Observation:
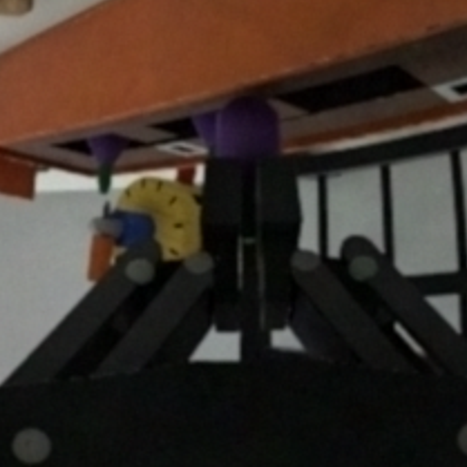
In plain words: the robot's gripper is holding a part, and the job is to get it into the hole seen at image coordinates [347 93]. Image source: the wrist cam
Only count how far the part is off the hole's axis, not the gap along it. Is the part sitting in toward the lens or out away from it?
in
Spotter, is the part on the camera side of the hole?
Yes
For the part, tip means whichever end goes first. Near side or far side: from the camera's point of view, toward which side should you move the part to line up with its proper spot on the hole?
Far side
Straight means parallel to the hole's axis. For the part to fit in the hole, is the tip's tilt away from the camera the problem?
Yes
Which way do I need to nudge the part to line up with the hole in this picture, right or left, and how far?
Right, 24.9 mm
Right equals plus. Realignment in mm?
24.9 mm
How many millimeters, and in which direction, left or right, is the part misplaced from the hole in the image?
24.9 mm, left
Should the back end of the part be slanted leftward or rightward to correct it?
It should be slanted leftward.
